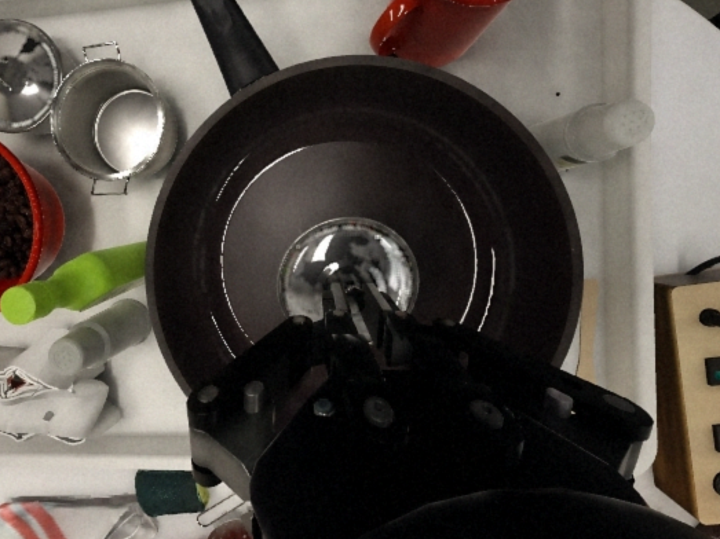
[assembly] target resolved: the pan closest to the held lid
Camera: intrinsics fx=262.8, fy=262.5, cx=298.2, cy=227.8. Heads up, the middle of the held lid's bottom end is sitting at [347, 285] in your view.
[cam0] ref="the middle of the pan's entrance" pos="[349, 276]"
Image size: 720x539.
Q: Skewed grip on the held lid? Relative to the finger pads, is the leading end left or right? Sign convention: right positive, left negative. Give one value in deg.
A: 0
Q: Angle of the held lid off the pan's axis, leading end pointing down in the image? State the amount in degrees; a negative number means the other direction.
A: -9
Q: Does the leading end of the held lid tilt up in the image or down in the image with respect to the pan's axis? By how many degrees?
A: up, 9 degrees
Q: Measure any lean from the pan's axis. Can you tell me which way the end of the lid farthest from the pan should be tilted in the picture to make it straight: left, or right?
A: Left
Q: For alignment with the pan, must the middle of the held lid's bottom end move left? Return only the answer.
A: no
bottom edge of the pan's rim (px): [347, 476]
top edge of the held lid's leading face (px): [349, 215]
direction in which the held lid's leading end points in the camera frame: [0.01, -0.20, 0.98]
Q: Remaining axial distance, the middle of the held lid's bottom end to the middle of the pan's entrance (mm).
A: Can't tell exactly when looking along the axis: roughly 0 to 20 mm. A side view would help.
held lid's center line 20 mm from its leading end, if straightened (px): [350, 293]
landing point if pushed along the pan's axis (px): [345, 280]
